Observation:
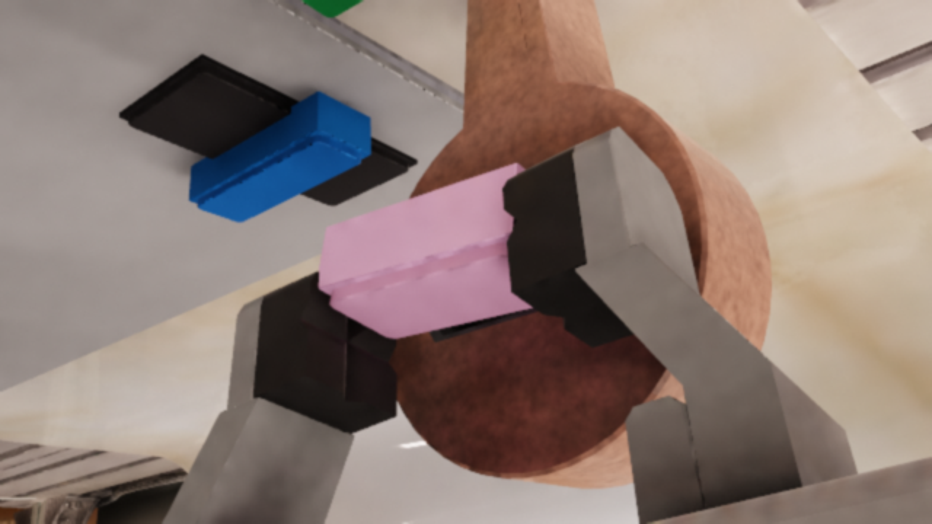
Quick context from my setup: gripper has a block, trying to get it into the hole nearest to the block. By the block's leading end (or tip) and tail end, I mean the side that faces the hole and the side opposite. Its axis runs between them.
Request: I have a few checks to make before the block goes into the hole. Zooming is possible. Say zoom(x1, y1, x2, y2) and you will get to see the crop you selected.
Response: zoom(360, 110, 770, 520)
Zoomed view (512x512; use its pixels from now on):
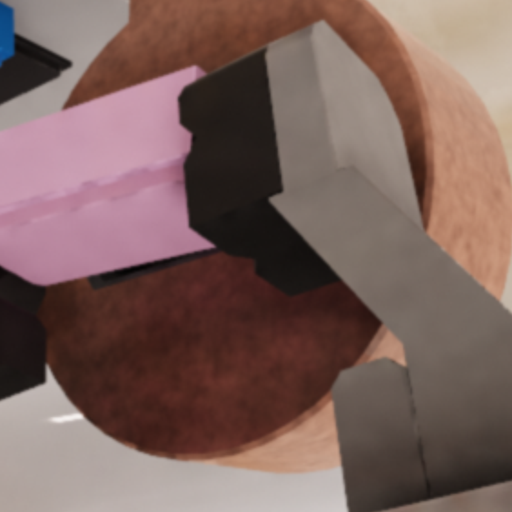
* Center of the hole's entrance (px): (197, 200)
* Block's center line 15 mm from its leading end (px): (66, 161)
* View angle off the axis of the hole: 41°
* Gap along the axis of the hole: 9.2 mm
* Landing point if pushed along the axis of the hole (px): (203, 238)
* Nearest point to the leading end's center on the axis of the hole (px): (147, 179)
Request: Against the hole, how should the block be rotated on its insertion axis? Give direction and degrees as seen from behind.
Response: Anticlockwise 2°
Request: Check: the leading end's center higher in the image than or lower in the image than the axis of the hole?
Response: Lower
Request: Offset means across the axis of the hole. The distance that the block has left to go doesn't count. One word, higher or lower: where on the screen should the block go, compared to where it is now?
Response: higher
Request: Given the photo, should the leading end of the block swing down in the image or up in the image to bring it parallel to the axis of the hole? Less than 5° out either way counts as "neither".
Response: Up
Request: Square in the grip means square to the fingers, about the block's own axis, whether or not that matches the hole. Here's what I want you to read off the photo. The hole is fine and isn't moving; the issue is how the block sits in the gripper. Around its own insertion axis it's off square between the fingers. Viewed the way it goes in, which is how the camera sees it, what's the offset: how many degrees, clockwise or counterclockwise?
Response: 9 degrees clockwise
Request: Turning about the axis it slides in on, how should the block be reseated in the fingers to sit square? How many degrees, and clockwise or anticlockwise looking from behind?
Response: 9 degrees anticlockwise
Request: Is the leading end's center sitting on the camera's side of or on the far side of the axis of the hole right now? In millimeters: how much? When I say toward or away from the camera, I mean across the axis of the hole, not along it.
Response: Camera's side, 3.0 mm
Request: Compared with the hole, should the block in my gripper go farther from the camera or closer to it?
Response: It should go farther from the camera.
